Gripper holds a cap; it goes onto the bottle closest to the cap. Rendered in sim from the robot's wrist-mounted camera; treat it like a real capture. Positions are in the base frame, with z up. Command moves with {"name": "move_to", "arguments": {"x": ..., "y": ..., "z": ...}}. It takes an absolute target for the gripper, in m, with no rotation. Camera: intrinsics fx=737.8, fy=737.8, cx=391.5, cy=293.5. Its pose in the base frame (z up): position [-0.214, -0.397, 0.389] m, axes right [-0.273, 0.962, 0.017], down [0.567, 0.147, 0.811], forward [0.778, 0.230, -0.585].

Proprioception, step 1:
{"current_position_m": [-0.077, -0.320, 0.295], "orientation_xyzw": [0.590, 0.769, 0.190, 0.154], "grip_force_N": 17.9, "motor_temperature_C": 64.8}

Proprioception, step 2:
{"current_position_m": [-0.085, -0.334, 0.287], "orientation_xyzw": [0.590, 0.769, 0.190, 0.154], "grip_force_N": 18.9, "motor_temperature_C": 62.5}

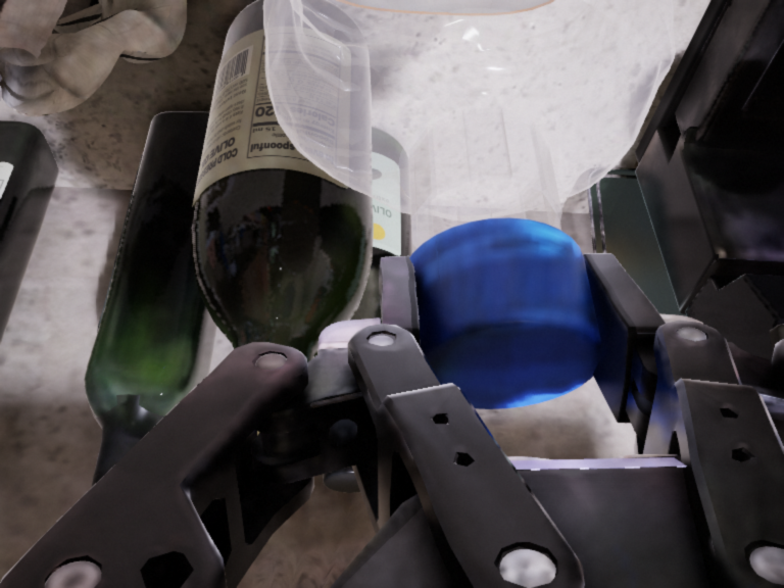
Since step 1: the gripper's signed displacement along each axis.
[-0.008, -0.014, -0.008]

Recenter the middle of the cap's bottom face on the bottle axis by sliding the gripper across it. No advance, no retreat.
{"name": "move_to", "arguments": {"x": -0.087, "y": -0.335, "z": 0.287}}
